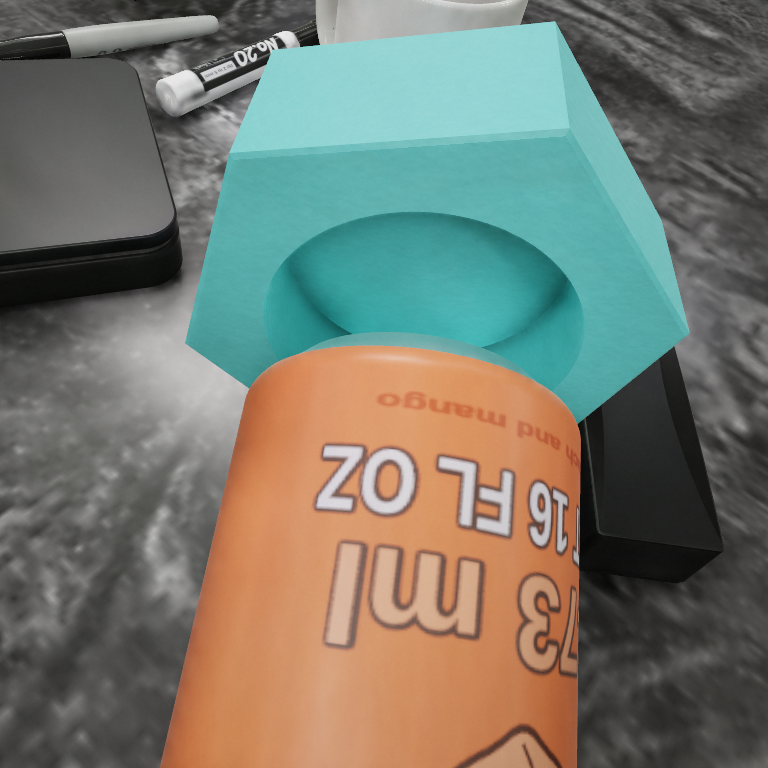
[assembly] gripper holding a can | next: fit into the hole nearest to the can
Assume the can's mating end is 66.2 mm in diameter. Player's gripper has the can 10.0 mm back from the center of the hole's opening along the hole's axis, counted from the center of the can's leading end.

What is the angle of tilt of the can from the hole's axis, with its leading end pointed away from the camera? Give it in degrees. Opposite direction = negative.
-14
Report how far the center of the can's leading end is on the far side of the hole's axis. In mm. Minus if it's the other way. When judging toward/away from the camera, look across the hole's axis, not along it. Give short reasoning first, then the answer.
Leading end at (414, 388), hole at (420, 340)
Gap along the axis ≈ 10.0 mm
Pushed straight in, it lands at (418, 351)
Its miss has a component of 10.7 px farther from the camera
Scale that way ≈ 3.04 px/mm
Offset = 10.7 / 3.04 = 3.5 mm
So: 3.5
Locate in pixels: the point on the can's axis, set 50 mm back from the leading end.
(383, 645)
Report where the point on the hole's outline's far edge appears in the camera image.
(412, 427)
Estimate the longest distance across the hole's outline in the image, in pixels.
321 px
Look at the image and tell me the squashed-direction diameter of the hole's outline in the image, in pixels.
214 px
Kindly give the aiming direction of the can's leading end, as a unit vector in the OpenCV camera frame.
[0.13, -0.91, 0.39]
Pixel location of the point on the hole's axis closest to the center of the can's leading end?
(416, 377)
